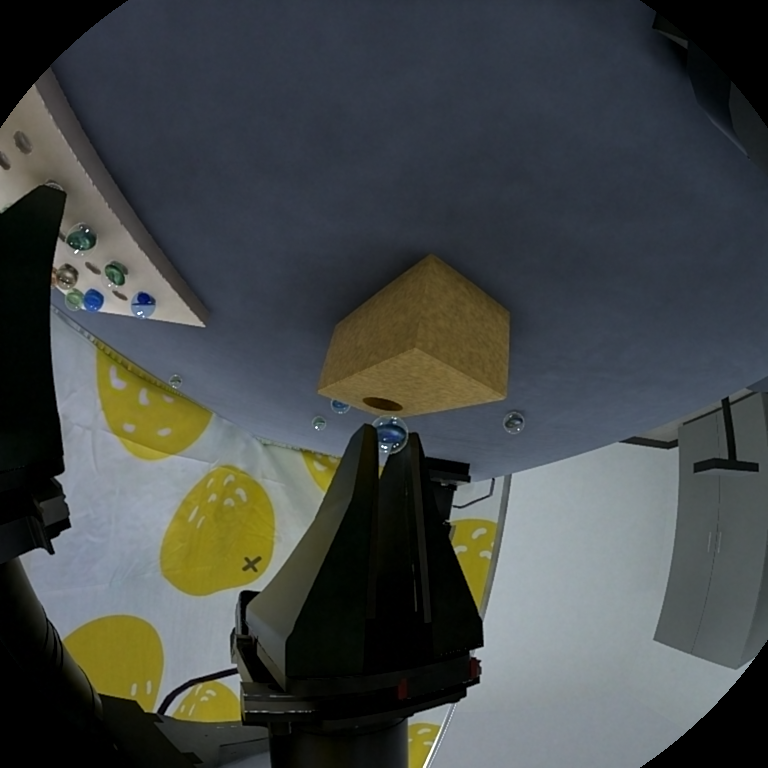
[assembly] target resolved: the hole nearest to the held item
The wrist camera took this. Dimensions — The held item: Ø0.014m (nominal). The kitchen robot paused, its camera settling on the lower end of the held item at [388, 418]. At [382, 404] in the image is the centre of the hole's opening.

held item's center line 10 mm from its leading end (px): [388, 441]
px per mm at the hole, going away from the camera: 0.7
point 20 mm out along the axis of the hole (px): [371, 457]
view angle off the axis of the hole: 74.0 deg
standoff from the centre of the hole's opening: 4 mm
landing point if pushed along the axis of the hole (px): [390, 407]

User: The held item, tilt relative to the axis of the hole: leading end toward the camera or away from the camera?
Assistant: away

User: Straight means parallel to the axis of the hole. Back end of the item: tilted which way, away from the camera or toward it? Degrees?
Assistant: Toward the camera, 23.6°

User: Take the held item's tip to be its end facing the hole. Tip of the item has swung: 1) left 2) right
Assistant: 1

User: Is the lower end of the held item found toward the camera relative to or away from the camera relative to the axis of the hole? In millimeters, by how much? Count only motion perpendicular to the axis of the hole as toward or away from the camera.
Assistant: away, 2 mm

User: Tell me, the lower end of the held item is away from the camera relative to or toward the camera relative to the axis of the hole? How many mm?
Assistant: away, 2 mm
